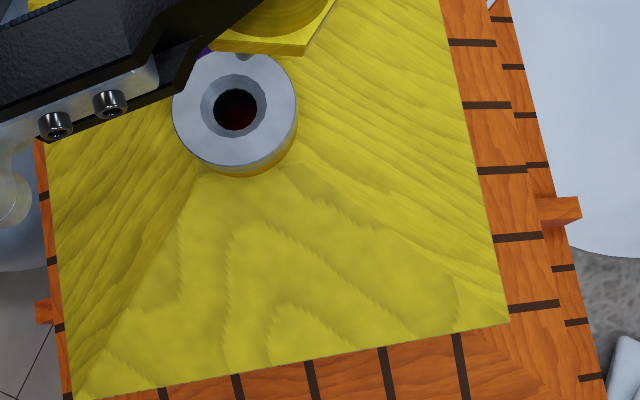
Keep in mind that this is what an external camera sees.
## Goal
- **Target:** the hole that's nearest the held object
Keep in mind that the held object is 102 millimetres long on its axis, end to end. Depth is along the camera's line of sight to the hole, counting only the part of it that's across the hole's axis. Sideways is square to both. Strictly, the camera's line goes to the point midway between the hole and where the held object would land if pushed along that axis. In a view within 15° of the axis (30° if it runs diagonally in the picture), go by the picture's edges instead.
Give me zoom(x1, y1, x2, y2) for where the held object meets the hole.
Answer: zoom(140, 0, 350, 210)
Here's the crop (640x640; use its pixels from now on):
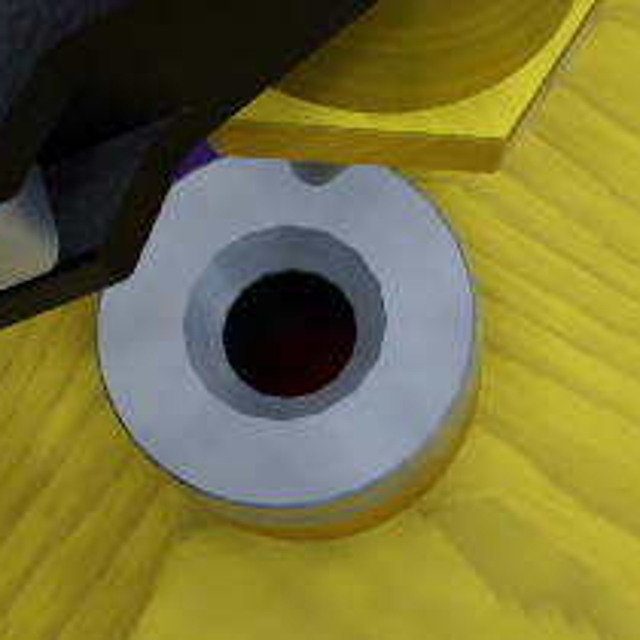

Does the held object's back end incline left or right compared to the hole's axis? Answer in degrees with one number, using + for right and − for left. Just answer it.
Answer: 13

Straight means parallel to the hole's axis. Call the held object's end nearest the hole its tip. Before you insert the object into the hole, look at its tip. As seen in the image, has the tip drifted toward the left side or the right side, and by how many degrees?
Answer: The left side, 13 degrees

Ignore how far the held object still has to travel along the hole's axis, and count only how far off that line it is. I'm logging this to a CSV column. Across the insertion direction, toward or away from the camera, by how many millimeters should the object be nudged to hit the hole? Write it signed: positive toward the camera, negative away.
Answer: 4.7
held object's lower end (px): (315, 163)
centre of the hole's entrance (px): (284, 322)
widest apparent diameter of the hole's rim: 189 px
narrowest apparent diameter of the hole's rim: 176 px
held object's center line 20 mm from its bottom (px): (341, 40)
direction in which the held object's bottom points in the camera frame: [-0.16, 0.27, 0.95]
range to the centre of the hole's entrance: 23.8 cm
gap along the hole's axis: 15.5 mm
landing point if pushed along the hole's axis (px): (343, 237)
